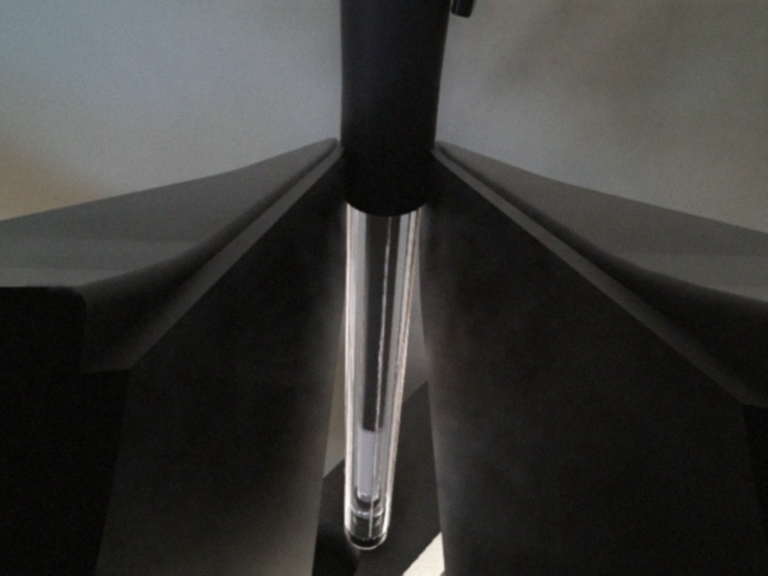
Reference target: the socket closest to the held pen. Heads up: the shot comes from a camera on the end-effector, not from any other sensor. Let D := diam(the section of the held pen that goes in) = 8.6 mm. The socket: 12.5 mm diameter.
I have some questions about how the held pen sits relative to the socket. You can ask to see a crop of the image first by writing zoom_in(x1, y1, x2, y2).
zoom_in(280, 326, 530, 576)
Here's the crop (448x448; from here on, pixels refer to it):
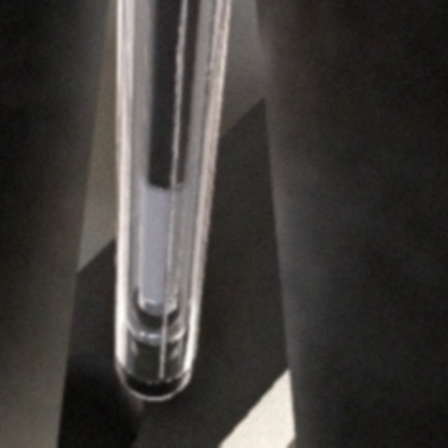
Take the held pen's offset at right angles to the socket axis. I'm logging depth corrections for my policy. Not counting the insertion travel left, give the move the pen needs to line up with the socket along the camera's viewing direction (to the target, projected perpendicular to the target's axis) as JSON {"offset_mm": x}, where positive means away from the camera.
{"offset_mm": -4.1}
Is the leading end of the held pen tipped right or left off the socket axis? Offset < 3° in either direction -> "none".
none
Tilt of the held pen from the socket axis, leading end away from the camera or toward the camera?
Toward
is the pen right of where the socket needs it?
yes
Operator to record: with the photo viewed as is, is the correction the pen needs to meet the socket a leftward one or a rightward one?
Leftward
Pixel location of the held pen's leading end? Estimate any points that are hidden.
[154, 368]
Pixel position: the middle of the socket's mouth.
[85, 410]
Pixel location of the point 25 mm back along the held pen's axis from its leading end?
[161, 240]
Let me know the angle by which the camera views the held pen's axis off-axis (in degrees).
28°
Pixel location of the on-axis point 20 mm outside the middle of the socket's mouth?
[85, 331]
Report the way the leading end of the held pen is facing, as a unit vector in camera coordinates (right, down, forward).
[-0.04, 0.72, 0.69]
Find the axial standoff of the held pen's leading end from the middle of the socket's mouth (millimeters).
1.8 mm
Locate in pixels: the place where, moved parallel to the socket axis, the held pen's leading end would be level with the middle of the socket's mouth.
[153, 375]
